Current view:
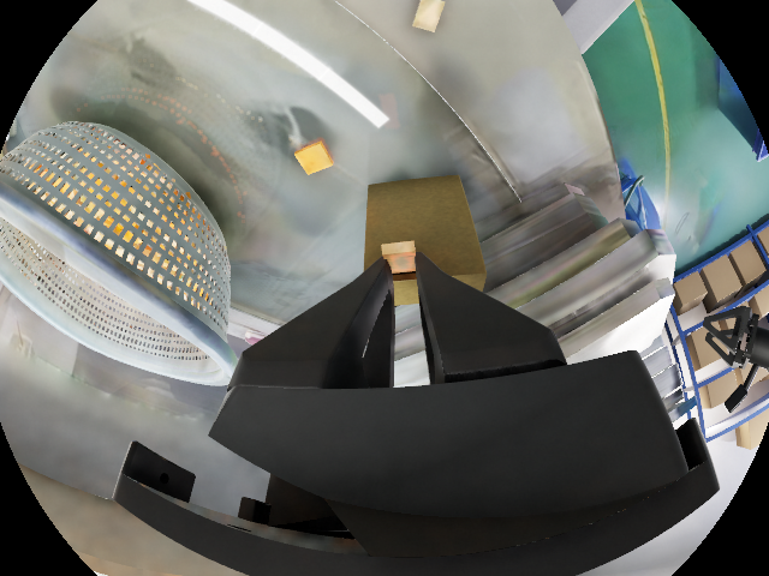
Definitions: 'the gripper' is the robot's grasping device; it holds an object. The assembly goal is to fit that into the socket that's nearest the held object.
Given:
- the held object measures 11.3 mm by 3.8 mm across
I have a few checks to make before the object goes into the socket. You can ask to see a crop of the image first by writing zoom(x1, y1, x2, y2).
zoom(330, 190, 460, 320)
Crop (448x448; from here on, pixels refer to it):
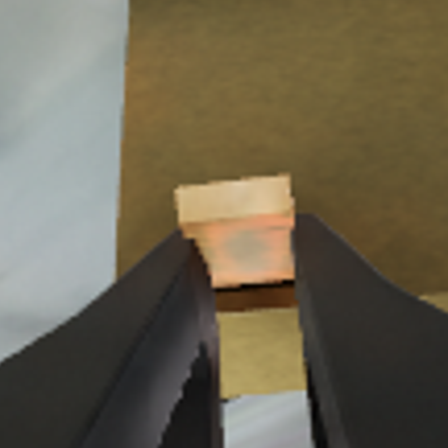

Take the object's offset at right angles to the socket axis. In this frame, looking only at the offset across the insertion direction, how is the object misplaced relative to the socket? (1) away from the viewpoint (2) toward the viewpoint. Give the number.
2

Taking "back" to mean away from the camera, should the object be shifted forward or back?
back

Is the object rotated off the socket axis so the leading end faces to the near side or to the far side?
far side

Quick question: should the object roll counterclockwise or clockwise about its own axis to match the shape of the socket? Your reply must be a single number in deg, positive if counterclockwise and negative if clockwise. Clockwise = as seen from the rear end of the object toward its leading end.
-0.9
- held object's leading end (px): (255, 268)
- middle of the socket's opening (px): (257, 265)
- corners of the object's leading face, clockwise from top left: (210, 259), (298, 249), (301, 277), (212, 287)
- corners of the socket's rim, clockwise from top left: (199, 247), (312, 236), (317, 284), (200, 295)
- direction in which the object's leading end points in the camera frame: [0.15, 0.18, 0.97]
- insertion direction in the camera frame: [0.17, 0.51, 0.84]
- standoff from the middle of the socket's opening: 3 mm
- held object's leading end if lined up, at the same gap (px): (254, 253)
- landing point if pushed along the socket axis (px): (257, 280)
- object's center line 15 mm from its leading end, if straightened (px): (241, 194)
